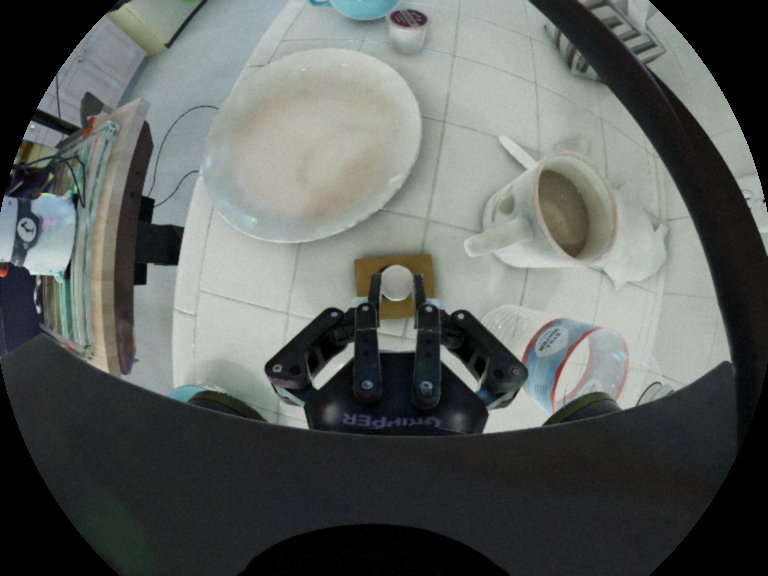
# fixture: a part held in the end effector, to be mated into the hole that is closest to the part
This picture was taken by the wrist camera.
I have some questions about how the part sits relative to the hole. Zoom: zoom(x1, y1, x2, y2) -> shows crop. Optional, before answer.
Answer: zoom(340, 230, 440, 330)
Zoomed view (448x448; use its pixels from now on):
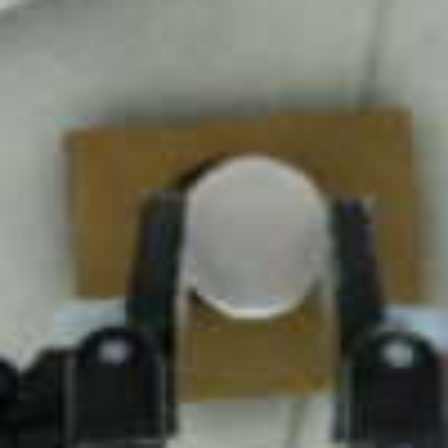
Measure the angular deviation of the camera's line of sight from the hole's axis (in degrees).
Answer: 3°
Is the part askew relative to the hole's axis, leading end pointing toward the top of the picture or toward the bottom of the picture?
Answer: down
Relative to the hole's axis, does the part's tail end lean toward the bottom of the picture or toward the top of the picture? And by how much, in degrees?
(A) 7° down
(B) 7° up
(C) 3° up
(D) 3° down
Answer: B
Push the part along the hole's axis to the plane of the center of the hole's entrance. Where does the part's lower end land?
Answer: (245, 237)
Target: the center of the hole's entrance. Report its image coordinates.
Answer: (234, 234)
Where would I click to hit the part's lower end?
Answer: (252, 241)
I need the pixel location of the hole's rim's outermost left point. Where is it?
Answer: (154, 234)
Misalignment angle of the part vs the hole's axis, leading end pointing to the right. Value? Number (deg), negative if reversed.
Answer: 1
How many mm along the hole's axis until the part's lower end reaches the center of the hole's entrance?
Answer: Unclear from nearly end-on: about 11 to 36 mm. A look from the side would settle it.
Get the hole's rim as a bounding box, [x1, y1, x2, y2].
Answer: [154, 155, 312, 313]
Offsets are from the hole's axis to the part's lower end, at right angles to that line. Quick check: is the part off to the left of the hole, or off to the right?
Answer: It's off to the right.
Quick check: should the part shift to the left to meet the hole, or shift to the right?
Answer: It should shift to the left.
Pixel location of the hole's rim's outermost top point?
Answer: (234, 154)
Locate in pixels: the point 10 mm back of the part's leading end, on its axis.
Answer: (253, 235)
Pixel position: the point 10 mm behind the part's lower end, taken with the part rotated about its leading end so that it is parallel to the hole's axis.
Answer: (255, 243)
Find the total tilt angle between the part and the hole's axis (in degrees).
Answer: 8°
